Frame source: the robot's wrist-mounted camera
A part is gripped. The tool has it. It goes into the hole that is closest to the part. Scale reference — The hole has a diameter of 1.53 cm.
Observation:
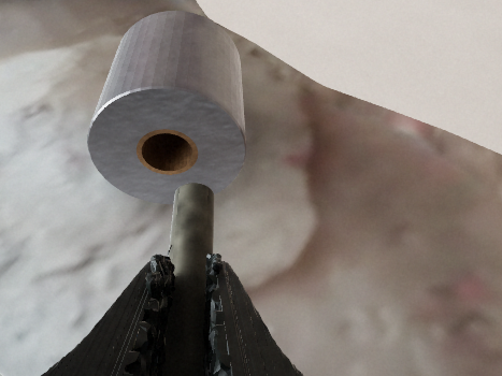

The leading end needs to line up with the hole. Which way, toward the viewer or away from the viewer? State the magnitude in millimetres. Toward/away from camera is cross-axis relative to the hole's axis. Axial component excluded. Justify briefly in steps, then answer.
Leading end at [194, 194], hole at [167, 152]
Gap along the axis ≈ 15.3 mm
Pushed straight in, it lands at [197, 156]
Its miss has a component of 0.5 px away from the viewer
Scale that way ≈ 2.43 px/mm
Offset = 0.5 / 2.43 = 0.2 mm
Answer: 0.2 mm toward

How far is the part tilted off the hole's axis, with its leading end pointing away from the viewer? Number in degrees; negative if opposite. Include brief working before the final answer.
If it were straight, the part would be seen about 48° from end-on
It's seen about 52° from end-on
Its rear end leans 52 - 48 = 4° away from the viewer, so its leading end points toward the viewer
Answer: -4

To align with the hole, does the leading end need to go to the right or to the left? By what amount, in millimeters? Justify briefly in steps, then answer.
Leading end at [194, 194], hole at [167, 152]
Gap along the axis ≈ 15.3 mm
Pushed straight in, it lands at [197, 156]
Its miss has a component of 29.9 px to the right
Scale that way ≈ 3.33 px/mm
Offset = 29.9 / 3.33 = 9.0 mm
Answer: 9.0 mm left

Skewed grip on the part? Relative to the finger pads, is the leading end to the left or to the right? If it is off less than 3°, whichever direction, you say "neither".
neither
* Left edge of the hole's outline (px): [141, 150]
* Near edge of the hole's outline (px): [168, 133]
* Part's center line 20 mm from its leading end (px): [190, 259]
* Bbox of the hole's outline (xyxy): [141, 133, 192, 171]
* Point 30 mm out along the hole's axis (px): [155, 235]
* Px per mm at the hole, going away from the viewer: 2.4
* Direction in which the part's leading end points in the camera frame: [0.01, -0.69, 0.73]
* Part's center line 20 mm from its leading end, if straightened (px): [190, 256]
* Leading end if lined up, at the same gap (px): [162, 190]
